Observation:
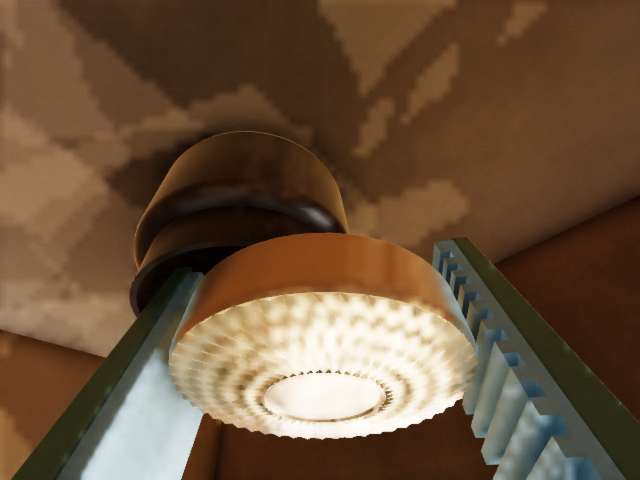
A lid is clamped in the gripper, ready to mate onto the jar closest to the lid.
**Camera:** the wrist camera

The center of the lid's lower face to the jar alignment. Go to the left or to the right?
left

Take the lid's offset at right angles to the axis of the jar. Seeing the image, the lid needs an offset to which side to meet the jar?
The left

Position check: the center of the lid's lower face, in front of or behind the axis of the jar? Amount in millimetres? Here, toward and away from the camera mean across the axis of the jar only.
2.2 mm in front

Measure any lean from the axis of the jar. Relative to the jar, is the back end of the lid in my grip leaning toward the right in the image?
No

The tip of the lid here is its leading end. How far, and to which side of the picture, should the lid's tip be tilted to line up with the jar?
5° to the left

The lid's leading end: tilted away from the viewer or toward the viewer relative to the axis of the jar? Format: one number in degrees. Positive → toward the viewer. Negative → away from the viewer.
-4

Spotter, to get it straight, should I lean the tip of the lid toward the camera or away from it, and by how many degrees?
Toward the camera, 4°
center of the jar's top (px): (244, 314)
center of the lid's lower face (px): (322, 332)
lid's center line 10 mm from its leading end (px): (323, 379)
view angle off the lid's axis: 57 deg
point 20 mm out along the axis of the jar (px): (231, 413)
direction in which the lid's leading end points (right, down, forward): [0.00, -0.63, 0.77]
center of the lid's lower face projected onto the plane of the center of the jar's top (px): (320, 308)
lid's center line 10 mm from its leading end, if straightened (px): (326, 380)
